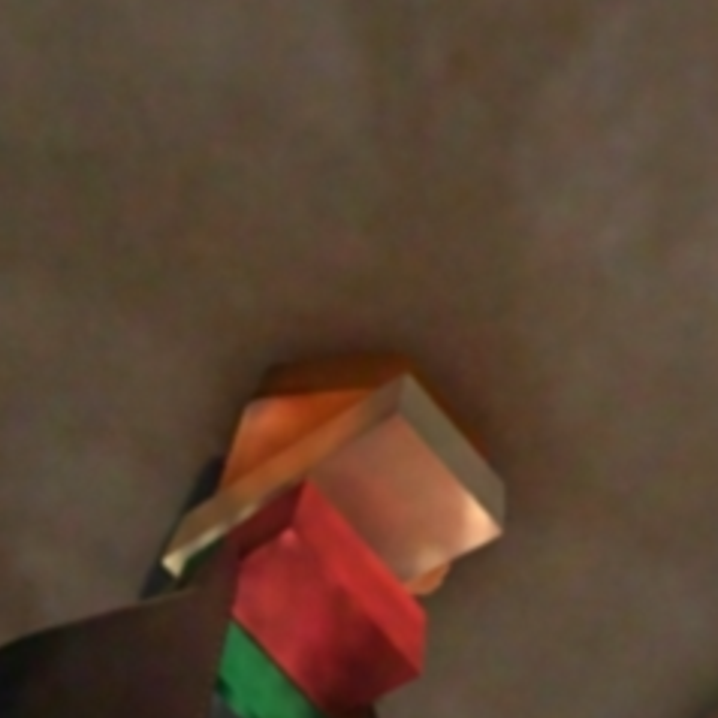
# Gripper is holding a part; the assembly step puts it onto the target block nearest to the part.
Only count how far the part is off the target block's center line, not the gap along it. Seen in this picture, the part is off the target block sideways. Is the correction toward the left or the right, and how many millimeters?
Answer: Toward the right, 1 mm
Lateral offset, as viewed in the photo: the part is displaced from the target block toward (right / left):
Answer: Left
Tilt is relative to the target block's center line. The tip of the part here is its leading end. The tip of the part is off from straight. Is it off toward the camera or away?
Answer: away
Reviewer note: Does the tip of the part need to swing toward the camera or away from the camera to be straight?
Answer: The tip needs to swing 6.4° toward the camera.
